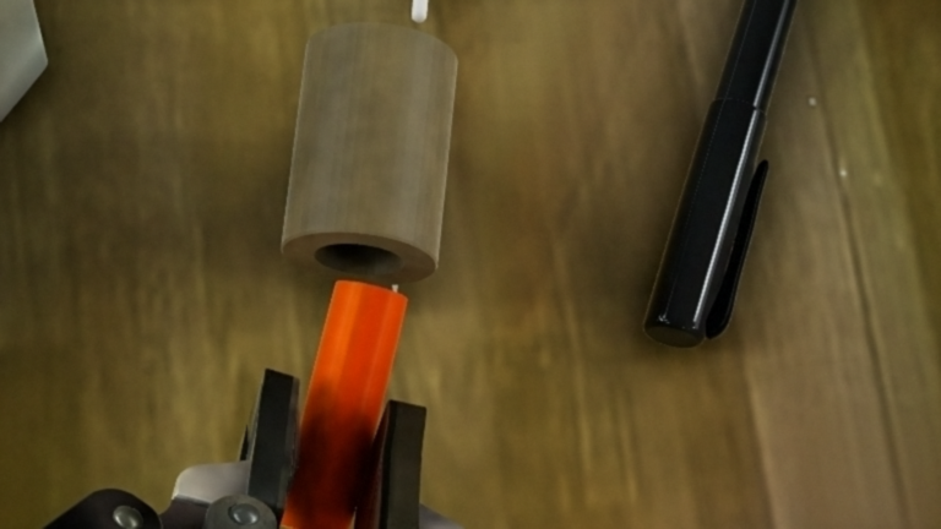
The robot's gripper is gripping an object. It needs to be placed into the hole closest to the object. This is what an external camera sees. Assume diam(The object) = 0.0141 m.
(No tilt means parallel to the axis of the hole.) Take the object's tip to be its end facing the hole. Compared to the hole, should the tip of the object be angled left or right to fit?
Left.

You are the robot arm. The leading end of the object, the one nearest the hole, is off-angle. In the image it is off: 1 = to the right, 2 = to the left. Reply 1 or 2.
1

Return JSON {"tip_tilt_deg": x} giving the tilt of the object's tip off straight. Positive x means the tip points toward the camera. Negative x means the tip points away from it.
{"tip_tilt_deg": 10}

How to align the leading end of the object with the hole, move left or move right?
left
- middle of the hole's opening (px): (359, 259)
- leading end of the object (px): (372, 289)
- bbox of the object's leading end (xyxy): [336, 279, 407, 300]
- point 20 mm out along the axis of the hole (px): (347, 360)
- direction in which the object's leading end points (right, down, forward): [0.23, -0.96, 0.16]
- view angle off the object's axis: 82°
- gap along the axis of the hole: 5.1 mm
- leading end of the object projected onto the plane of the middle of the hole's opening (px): (374, 264)
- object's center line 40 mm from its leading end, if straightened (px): (349, 496)
